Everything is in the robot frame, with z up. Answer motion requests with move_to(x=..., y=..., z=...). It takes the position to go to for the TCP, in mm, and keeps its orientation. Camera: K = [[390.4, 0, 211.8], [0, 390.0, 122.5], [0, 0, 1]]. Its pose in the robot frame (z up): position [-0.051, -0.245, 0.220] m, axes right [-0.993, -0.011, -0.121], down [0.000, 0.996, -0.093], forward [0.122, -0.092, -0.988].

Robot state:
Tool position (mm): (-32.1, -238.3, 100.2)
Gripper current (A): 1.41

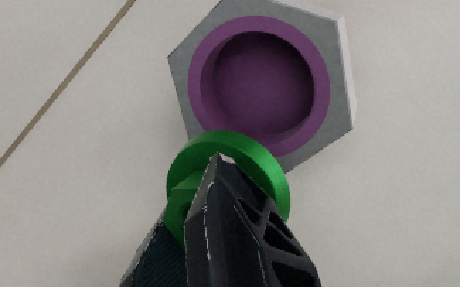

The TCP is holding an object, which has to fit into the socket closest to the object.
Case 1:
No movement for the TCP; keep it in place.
move_to(x=-32.1, y=-238.3, z=100.2)
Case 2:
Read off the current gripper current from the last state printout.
1.41 A
